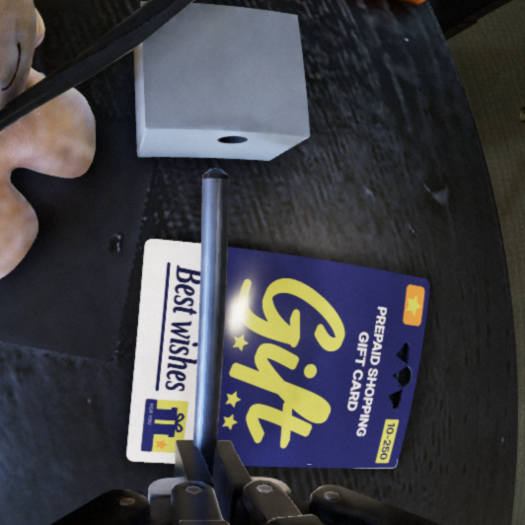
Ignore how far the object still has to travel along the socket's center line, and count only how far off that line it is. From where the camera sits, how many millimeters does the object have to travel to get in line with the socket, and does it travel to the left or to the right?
5.8 mm, to the right

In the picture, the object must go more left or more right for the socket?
More right

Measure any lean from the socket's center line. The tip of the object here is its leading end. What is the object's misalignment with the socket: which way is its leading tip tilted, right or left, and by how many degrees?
Right, 3 degrees

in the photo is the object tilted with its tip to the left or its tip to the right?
right

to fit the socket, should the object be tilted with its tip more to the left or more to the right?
left

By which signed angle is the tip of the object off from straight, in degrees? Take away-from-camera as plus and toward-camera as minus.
-4°

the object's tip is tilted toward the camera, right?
yes

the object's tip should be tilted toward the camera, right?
no

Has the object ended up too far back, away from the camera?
No

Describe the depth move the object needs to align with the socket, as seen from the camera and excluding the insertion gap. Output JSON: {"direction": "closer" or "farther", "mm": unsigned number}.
{"direction": "farther", "mm": 15.3}

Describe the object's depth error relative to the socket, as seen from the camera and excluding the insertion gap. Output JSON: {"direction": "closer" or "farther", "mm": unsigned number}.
{"direction": "closer", "mm": 15.3}
